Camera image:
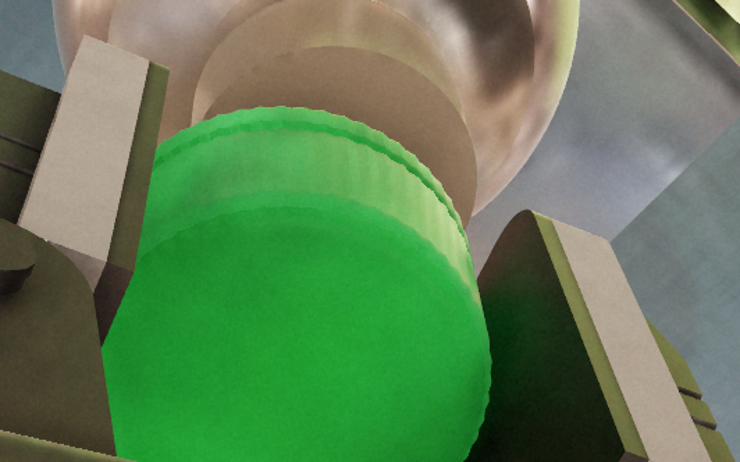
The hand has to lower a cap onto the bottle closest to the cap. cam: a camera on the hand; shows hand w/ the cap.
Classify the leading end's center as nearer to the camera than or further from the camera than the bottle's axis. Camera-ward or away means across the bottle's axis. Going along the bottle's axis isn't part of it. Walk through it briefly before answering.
Leading end at (279, 282), bottle at (331, 185)
Gap along the axis ≈ 14.6 mm
Pushed straight on, it lands at (278, 206)
Its miss has a component of 19.2 px further from the camera
Scale that way ≈ 10.38 px/mm
Offset = 19.2 / 10.38 = 1.8 mm
=> Further

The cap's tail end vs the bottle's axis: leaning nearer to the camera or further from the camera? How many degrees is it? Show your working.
Leading end at (279, 282)
10 mm back along its center line: (282, 342)
If it were straight, that would be at (280, 344)
The difference has a component of 1.4 px nearer to the camera
At about 11.7 px/mm, that's 1.4 / 11.7 = 0.1 mm
Its tail end leans asin(0.1 / 10) = 1° that way, so its leading end points further from the camera
=> Nearer, 1 degree
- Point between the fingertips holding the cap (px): (298, 280)
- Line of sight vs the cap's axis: 27 degrees
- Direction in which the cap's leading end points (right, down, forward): [-0.05, -0.43, 0.90]
